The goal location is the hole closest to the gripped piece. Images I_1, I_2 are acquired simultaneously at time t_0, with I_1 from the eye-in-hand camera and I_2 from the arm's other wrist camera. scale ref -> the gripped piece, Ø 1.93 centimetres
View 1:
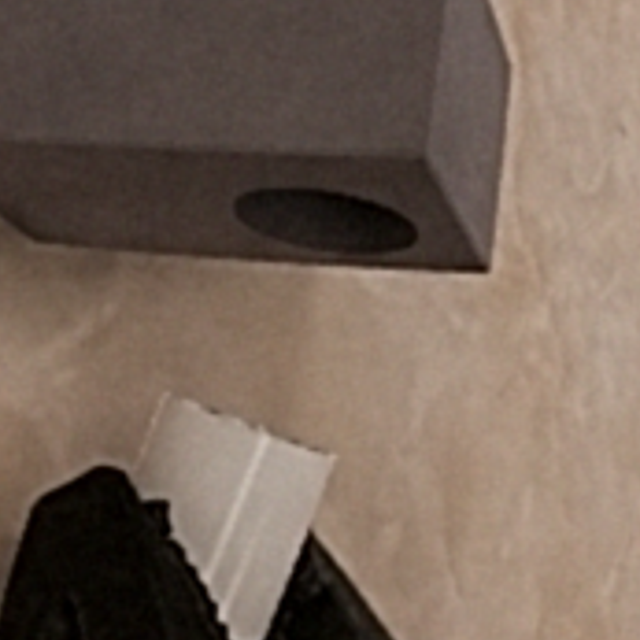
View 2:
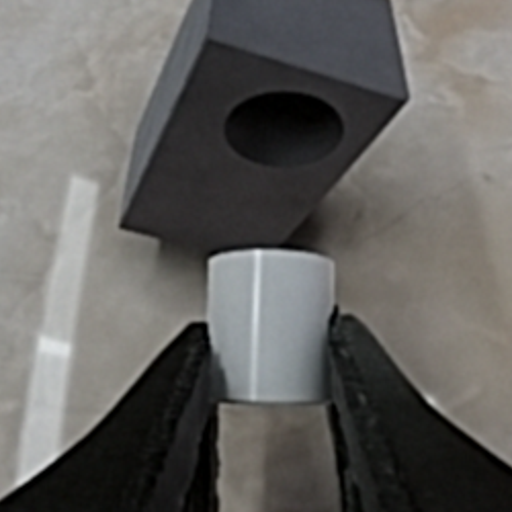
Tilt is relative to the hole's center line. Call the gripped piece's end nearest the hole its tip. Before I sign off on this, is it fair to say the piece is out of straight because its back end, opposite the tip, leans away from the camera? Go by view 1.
Yes

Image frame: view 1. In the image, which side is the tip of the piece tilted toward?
Right

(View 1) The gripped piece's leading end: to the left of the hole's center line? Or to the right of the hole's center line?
Left

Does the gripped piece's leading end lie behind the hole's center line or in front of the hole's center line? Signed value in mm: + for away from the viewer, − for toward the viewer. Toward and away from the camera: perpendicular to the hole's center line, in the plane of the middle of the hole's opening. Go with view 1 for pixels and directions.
2

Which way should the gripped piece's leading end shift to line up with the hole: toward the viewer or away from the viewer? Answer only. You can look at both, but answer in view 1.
Toward
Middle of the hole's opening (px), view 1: [325, 223]
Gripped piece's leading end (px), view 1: [249, 425]
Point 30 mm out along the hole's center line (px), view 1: [279, 490]
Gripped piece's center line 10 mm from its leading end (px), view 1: [216, 511]
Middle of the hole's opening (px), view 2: [283, 132]
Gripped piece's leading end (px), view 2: [271, 264]
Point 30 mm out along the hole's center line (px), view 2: [283, 290]
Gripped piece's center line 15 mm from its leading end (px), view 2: [269, 359]
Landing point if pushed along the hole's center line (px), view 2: [273, 146]
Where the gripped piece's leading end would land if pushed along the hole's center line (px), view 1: [286, 221]

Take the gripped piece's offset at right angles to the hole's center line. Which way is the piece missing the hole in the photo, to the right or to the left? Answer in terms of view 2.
It's missing it to the left.

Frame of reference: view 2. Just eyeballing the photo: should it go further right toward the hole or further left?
It should go further right.
